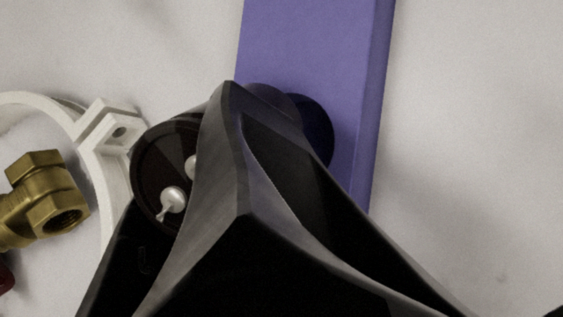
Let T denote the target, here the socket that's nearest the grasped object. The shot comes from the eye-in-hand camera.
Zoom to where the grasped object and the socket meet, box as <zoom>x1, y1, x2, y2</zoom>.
<zoom>90, 20, 370, 300</zoom>
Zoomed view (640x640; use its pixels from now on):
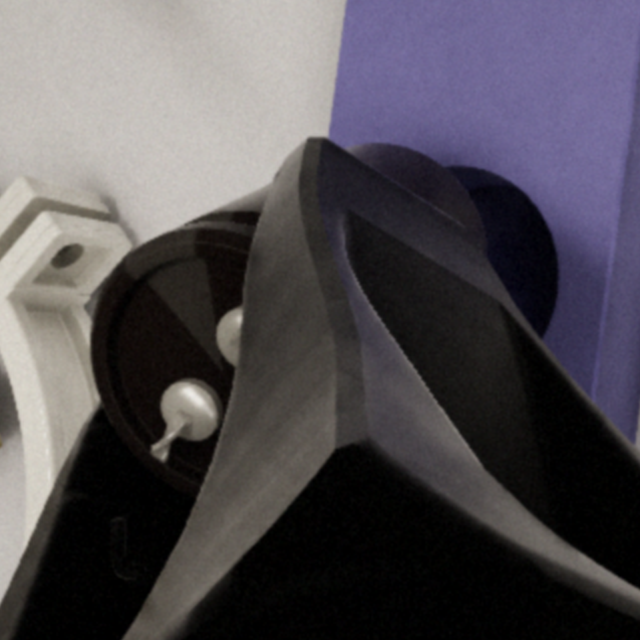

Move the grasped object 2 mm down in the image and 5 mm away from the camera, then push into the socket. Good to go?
No. That move goes the wrong way. Swing the grasped object's back end 19° up in the image and 12° away from the camera, pivoting on its leading end. Move the grasped object 2 mm down in the image and 5 mm towards the camera. Then slide it straight in.

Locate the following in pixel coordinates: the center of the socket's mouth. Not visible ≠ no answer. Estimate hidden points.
(448, 280)

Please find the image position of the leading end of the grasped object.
(387, 246)

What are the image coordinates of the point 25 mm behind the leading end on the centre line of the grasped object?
(315, 301)

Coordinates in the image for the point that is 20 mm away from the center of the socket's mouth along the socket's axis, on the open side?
(382, 265)

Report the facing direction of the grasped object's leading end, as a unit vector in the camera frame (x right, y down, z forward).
[0.29, -0.30, 0.91]

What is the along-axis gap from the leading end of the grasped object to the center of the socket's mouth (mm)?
10

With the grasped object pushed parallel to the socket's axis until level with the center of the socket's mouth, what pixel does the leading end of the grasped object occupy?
(420, 255)

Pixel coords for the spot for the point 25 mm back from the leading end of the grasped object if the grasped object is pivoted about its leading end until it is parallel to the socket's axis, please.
(286, 219)

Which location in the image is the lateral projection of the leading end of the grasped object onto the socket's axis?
(417, 273)
